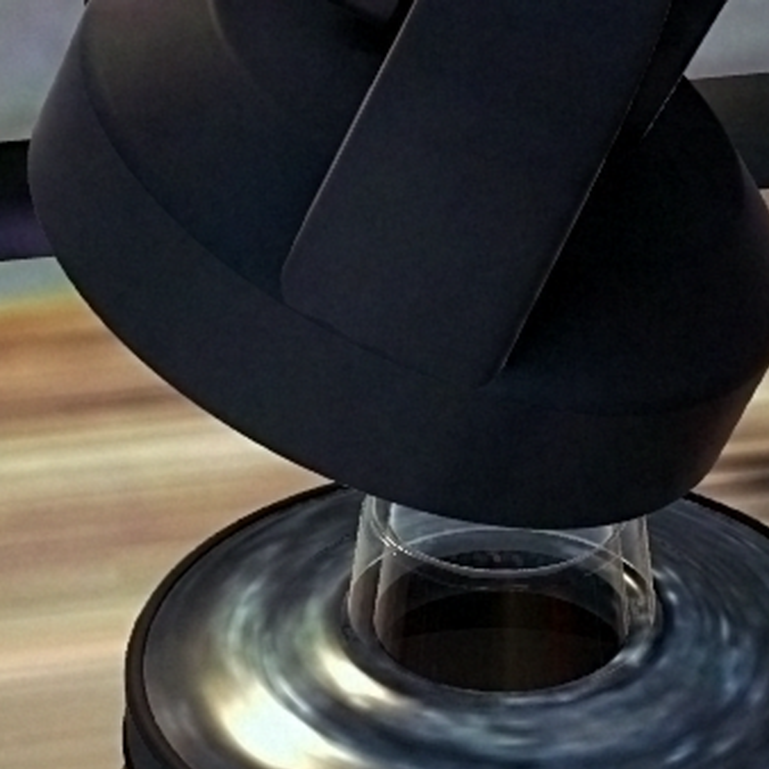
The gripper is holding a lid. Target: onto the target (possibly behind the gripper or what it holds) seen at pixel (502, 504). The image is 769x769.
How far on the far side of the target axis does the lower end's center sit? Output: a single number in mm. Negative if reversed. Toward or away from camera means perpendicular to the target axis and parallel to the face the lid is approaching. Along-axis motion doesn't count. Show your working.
Lower end at (386, 274), target at (502, 504)
Gap along the axis ≈ 18.2 mm
Pushed straight on, it lands at (387, 432)
Its miss has a component of 72.1 px away from the camera
Scale that way ≈ 5.15 px/mm
Offset = 72.1 / 5.15 = 14.0 mm
So: 14.0
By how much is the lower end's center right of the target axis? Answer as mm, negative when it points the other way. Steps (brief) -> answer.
Lower end at (386, 274), target at (502, 504)
Gap along the axis ≈ 18.2 mm
Pushed straight on, it lands at (387, 432)
Its miss has a component of 115.2 px left
Scale that way ≈ 9.93 px/mm
Offset = 115.2 / 9.93 = 11.6 mm
So: -11.6
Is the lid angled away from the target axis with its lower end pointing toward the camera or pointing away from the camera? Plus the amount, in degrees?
5 deg away
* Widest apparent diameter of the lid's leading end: 759 px
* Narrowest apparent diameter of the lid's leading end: 390 px
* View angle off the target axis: 58 deg
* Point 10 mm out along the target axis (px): (503, 417)
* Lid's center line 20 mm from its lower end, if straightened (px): (384, 92)
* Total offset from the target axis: 18.2 mm
